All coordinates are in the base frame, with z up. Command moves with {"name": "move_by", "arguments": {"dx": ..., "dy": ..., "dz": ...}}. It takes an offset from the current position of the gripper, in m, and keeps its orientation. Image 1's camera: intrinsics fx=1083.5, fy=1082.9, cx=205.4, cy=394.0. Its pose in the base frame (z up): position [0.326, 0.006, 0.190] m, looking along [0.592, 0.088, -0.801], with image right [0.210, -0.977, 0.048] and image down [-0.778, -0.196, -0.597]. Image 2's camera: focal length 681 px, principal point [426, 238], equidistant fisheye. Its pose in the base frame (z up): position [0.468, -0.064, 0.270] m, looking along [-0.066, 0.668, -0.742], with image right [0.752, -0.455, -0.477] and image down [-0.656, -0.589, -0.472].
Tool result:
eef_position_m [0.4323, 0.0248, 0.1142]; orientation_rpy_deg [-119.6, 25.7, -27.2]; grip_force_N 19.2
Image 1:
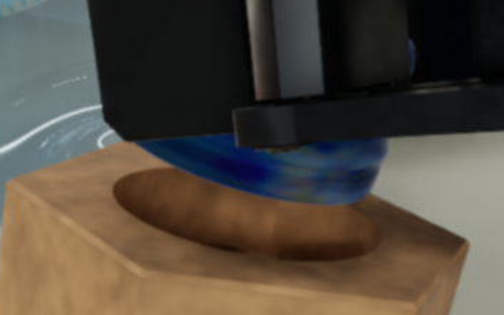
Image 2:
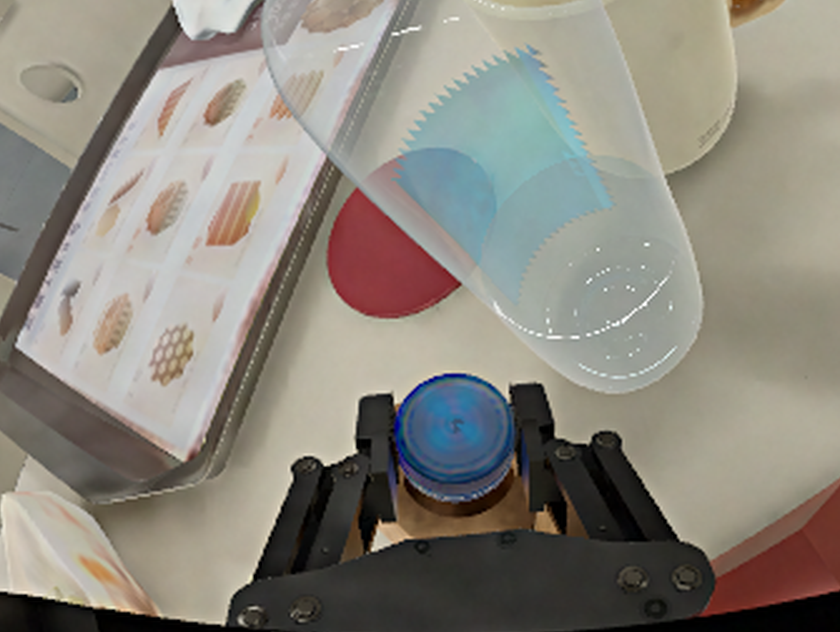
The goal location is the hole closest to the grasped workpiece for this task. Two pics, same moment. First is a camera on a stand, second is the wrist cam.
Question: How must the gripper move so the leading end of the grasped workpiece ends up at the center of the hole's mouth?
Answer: {"name": "move_by", "arguments": {"dx": -0.0035, "dy": -0.0016, "dz": -0.0060}}

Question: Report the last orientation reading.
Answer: [-119.6, 25.7, -27.2]

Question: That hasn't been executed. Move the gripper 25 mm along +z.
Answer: {"name": "move_by", "arguments": {"dx": 0.0000, "dy": 0.0000, "dz": 0.0250}}
